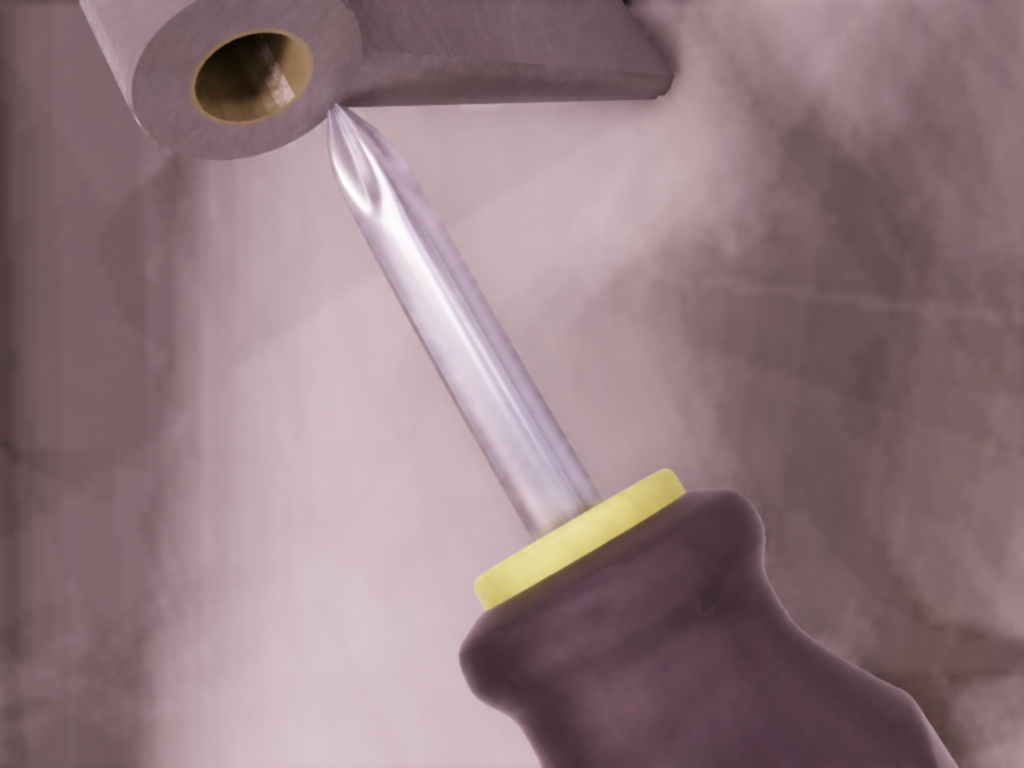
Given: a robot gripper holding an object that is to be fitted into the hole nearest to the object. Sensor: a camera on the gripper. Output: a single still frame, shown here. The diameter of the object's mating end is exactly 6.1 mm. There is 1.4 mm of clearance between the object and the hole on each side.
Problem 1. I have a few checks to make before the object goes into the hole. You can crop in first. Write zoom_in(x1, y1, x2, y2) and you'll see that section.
zoom_in(60, 0, 510, 450)
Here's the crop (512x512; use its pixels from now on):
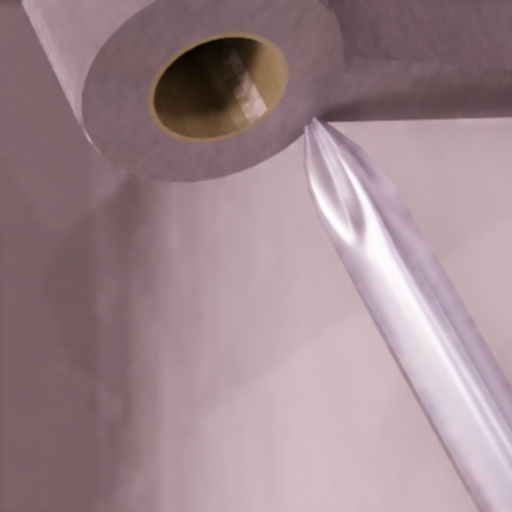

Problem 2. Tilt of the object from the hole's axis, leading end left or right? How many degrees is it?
0°

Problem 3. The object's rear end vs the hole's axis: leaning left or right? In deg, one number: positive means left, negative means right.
0
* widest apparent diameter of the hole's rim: 135 px
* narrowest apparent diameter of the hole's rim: 93 px
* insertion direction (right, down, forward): [-0.48, -0.84, 0.25]

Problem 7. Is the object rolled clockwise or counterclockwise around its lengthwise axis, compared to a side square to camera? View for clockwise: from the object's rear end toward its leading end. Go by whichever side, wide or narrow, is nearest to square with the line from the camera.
counterclockwise
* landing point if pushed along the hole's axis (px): (309, 116)

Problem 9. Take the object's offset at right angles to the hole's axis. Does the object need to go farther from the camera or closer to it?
Closer to the camera, by 7 mm.
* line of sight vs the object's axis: 57°
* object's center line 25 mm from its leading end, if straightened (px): (473, 410)
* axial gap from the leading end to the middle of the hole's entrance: 0.001 m

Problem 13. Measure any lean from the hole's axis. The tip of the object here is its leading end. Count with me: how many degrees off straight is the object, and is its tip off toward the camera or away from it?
3 degrees, toward the camera.

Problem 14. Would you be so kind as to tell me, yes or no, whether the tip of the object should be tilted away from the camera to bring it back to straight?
Yes
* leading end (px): (314, 124)
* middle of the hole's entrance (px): (220, 90)
